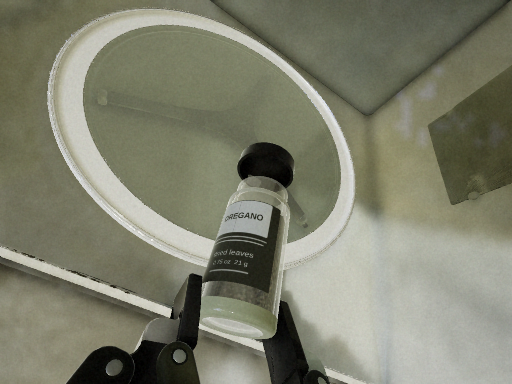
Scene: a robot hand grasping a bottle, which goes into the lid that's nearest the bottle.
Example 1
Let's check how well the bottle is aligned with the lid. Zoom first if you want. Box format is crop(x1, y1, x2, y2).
crop(140, 74, 450, 384)
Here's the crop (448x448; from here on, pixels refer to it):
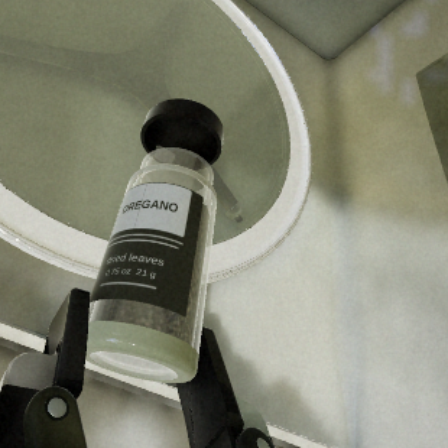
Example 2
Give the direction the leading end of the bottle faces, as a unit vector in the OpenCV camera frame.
[0.19, -0.74, 0.64]
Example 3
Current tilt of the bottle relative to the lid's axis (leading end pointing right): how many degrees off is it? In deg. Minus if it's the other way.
-1
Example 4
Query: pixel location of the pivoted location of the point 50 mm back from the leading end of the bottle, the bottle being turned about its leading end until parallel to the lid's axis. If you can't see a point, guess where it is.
(153, 263)
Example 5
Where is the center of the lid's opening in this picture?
(180, 144)
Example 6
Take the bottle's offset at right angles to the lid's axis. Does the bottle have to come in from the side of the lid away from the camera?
Yes
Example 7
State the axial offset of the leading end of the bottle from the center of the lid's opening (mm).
18.2 mm
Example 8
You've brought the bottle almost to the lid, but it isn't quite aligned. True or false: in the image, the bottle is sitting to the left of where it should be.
False
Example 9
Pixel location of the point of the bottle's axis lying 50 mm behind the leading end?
(156, 262)
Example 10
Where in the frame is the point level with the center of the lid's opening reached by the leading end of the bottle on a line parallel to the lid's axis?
(183, 148)
